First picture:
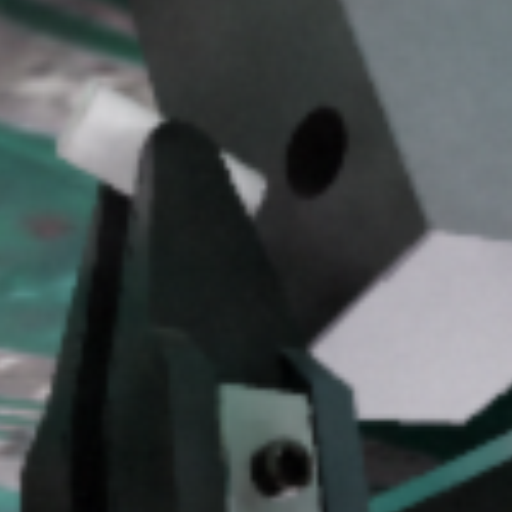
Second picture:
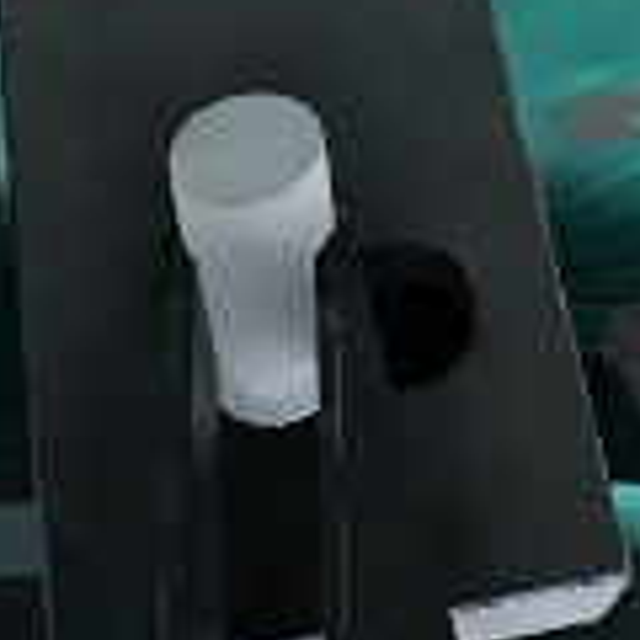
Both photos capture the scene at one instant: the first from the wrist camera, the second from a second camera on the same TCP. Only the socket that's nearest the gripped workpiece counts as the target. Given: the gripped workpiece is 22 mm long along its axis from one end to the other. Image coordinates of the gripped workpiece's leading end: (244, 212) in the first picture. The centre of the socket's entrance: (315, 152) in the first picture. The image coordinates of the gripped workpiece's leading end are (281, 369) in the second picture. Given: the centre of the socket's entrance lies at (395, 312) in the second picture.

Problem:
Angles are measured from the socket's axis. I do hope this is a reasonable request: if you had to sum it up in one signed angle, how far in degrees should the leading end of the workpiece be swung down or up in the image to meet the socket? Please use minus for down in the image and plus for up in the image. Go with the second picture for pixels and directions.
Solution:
+24°
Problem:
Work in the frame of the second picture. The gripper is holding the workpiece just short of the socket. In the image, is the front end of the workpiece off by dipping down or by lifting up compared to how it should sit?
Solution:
down
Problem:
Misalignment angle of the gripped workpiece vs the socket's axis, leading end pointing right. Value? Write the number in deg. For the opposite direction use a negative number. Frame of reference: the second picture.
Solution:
4
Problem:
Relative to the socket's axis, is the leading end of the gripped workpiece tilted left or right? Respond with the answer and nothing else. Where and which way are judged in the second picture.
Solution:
right
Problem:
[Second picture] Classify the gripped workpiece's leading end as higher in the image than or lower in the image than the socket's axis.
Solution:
lower
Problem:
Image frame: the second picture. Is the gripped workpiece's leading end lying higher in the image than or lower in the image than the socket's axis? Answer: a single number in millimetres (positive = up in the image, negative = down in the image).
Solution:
-5
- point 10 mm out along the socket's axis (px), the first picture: (241, 139)
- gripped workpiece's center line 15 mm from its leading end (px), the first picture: (128, 151)
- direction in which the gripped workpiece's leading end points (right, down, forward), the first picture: [0.86, 0.44, 0.25]
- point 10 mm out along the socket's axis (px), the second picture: (390, 279)
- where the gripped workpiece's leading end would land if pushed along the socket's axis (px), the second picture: (288, 384)
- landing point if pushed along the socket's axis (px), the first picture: (283, 217)
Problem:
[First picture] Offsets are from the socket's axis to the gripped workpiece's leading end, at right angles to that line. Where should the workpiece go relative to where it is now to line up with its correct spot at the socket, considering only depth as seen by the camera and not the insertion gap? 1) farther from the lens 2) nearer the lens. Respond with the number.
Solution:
2
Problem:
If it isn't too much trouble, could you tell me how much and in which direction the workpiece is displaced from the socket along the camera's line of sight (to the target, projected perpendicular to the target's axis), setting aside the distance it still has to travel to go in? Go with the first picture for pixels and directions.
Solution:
4 mm away from the camera
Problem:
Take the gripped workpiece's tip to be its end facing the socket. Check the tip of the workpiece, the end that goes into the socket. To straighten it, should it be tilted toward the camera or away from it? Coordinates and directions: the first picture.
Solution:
Away from it
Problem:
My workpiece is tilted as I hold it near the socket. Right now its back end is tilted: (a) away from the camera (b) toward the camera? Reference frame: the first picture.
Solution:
a
